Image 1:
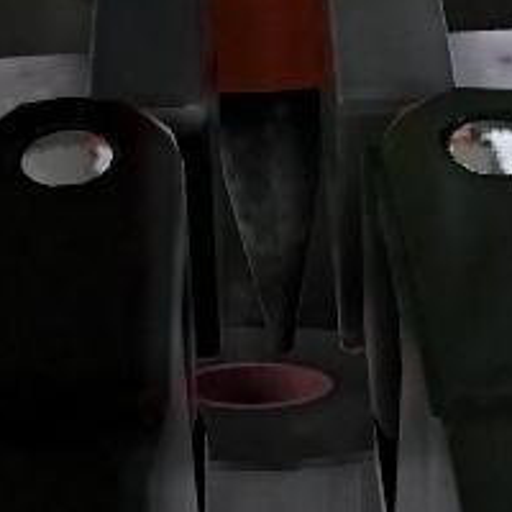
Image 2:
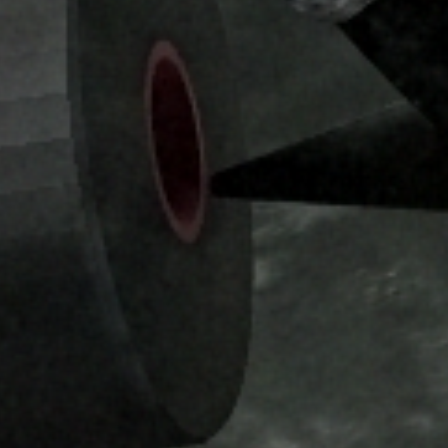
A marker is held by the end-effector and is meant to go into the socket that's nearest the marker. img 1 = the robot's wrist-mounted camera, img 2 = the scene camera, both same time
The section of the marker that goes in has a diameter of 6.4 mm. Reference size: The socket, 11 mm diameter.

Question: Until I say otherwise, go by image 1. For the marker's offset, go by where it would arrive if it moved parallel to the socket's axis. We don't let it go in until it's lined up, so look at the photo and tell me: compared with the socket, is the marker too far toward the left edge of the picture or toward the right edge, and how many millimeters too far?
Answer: Toward the right edge, 2.6 mm
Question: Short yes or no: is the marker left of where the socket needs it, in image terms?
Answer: No
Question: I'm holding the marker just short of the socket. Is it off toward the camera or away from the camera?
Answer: It's off away from the camera.
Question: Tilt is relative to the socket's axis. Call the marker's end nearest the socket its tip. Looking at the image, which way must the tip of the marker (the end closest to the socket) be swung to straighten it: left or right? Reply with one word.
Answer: left
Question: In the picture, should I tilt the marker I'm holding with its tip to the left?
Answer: Yes
